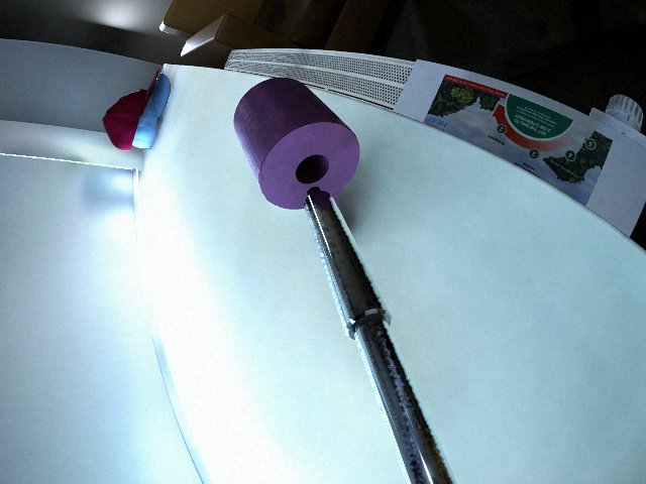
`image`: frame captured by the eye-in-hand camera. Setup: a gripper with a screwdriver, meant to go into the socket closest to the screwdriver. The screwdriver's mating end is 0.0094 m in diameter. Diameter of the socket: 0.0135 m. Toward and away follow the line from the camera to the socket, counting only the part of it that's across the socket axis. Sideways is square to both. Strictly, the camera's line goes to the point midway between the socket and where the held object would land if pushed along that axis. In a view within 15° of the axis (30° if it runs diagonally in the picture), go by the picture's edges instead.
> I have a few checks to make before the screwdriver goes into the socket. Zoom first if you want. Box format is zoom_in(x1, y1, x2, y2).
zoom_in(210, 110, 370, 270)
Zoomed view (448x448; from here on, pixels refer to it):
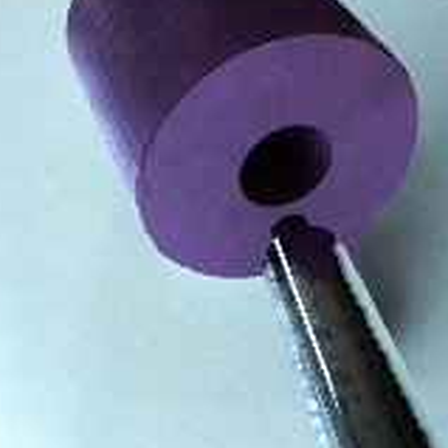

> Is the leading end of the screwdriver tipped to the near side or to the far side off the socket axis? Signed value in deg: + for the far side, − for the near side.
21

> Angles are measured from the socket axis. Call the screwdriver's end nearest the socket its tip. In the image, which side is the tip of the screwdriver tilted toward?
Right

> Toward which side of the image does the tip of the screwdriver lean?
Right

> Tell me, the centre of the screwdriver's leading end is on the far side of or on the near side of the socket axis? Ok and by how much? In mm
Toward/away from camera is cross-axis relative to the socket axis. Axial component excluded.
2 mm to the near side

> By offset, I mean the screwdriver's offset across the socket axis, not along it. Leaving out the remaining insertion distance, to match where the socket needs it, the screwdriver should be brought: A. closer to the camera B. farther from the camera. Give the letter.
B
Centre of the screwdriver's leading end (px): [285, 218]
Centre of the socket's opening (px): [286, 167]
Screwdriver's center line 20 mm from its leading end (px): [321, 303]
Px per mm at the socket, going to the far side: 5.3
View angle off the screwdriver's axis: 28°
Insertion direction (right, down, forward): [-0.42, -0.74, 0.53]
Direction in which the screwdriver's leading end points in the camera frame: [-0.21, -0.58, 0.78]
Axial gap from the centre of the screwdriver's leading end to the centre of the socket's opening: 10 mm
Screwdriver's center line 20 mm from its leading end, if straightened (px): [359, 336]
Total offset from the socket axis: 4 mm
